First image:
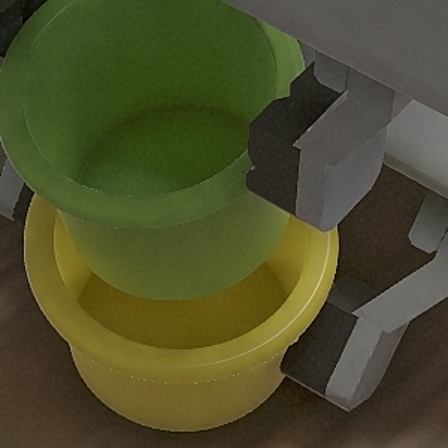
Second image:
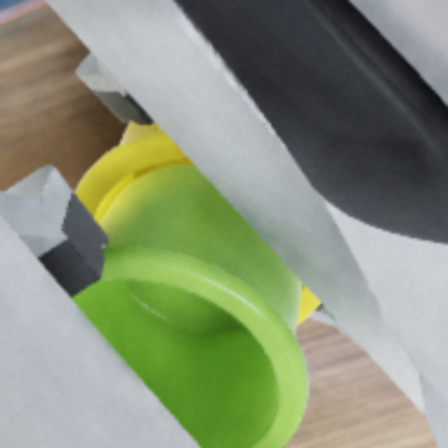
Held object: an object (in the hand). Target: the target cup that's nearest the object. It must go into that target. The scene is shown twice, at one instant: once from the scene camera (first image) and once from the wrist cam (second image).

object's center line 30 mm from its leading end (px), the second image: [164, 352]
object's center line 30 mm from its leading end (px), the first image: [154, 109]
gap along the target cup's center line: 4 mm
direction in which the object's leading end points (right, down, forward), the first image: [0.10, 0.46, 0.88]
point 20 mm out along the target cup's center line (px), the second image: [187, 320]
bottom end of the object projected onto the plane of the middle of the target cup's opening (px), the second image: [205, 238]
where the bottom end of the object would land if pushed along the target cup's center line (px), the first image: [179, 214]

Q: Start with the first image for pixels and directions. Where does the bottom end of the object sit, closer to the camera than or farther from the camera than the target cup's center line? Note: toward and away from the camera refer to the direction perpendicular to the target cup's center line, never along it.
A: farther

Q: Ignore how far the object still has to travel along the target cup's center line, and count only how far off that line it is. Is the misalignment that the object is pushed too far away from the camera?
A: Yes
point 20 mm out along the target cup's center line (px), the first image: [179, 176]
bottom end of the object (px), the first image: [179, 202]
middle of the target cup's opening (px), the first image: [181, 234]
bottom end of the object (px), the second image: [203, 251]

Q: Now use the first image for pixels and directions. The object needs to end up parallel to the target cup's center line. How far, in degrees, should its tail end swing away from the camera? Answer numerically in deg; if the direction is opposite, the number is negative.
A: -0.9

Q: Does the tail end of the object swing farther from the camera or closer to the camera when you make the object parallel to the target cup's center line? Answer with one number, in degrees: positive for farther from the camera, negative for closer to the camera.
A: -0.9

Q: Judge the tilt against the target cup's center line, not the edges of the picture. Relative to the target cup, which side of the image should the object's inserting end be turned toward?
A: Left

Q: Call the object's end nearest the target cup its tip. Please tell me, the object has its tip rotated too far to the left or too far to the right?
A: Too far to the right.
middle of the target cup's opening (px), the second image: [200, 253]
